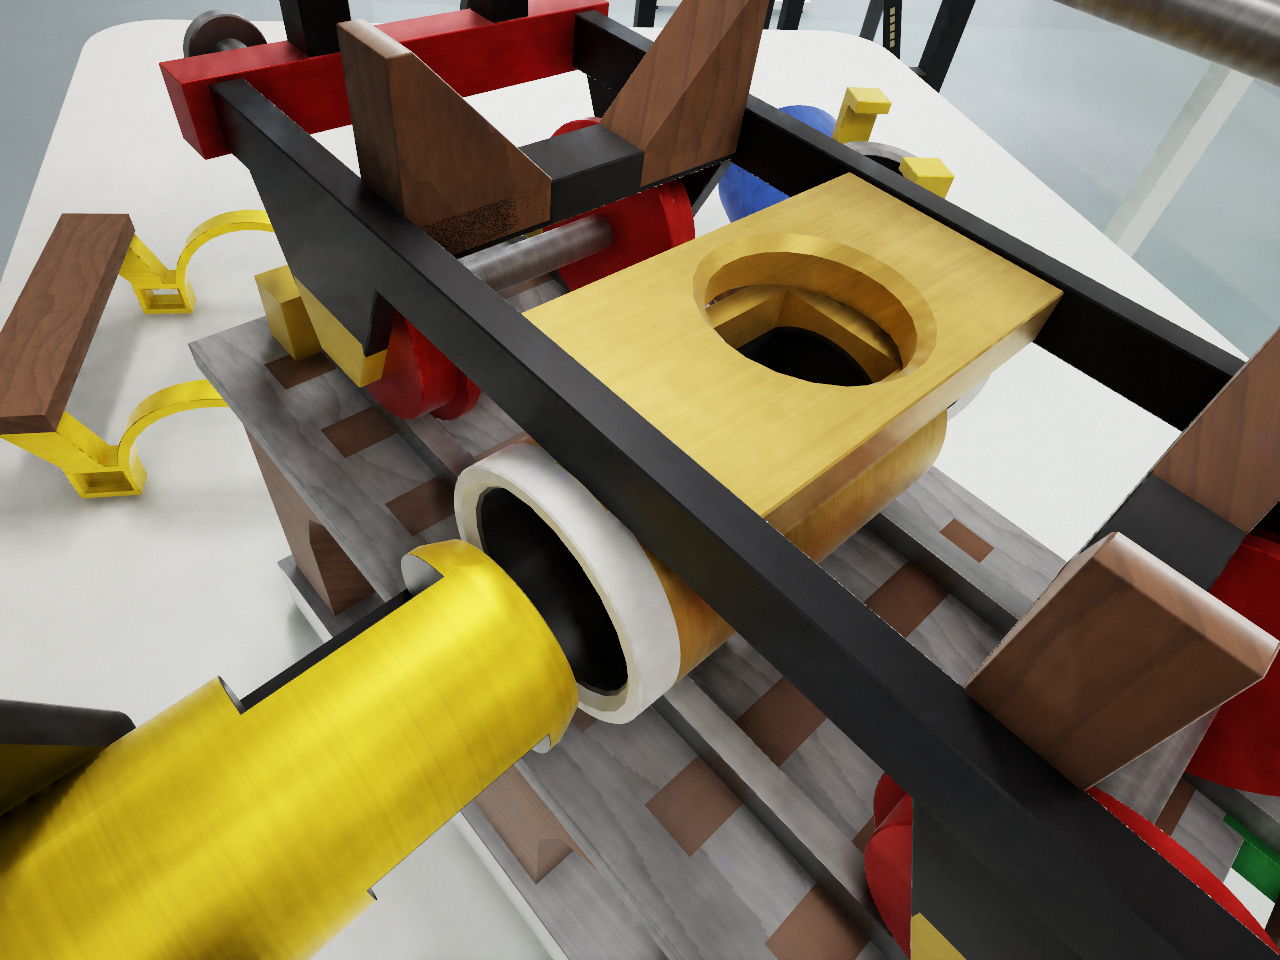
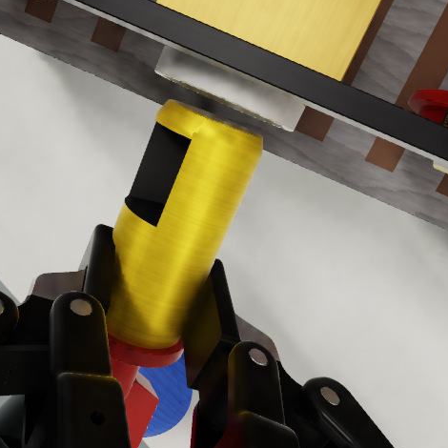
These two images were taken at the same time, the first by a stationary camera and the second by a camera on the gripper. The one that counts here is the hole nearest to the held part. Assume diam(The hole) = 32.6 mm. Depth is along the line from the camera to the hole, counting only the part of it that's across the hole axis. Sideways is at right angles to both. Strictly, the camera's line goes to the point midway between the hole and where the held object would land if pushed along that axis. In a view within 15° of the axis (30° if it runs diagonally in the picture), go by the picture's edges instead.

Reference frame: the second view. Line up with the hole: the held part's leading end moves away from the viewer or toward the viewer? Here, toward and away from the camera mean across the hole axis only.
toward
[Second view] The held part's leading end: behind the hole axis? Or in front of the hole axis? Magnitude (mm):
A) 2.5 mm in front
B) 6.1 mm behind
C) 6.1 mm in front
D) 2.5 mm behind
D
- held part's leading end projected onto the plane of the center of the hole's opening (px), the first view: (539, 606)
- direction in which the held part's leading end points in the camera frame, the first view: [0.71, -0.51, 0.48]
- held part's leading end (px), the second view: (216, 117)
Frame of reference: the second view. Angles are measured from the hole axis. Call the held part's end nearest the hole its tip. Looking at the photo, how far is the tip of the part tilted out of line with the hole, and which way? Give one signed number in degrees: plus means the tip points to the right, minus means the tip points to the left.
-2°
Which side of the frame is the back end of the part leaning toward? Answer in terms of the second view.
Right
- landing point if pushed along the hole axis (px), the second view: (223, 100)
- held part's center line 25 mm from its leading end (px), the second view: (183, 197)
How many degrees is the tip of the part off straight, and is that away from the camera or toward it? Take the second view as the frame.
2°, toward the camera
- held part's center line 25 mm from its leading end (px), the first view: (347, 749)
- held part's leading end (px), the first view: (511, 625)
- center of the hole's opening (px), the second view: (223, 100)
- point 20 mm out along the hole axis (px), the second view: (194, 167)
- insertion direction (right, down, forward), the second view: [0.39, -0.89, -0.24]
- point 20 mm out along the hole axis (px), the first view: (413, 684)
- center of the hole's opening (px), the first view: (540, 597)
